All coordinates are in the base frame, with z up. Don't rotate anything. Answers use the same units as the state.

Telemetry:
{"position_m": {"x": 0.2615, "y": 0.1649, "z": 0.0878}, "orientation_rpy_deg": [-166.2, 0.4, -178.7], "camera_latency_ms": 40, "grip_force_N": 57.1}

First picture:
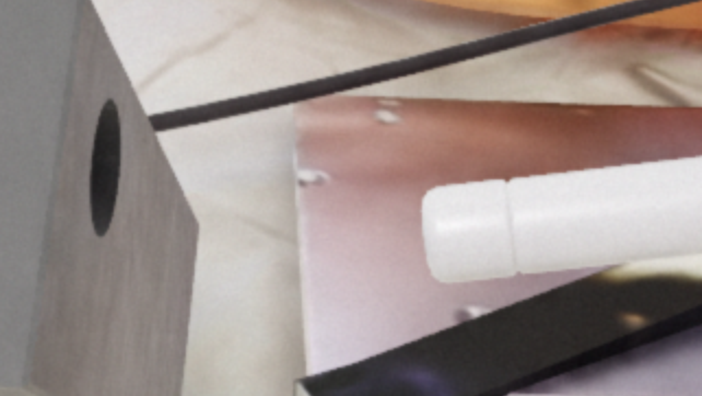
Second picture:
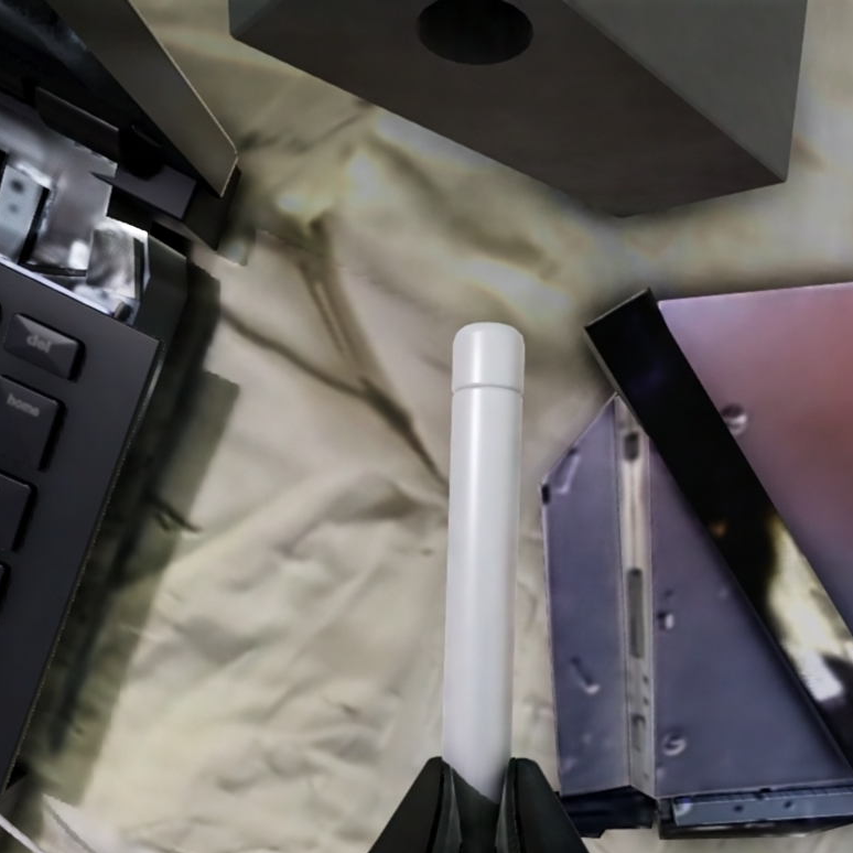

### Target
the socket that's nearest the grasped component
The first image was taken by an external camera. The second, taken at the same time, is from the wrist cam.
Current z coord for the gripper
0.0878

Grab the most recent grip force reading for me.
57.1 N
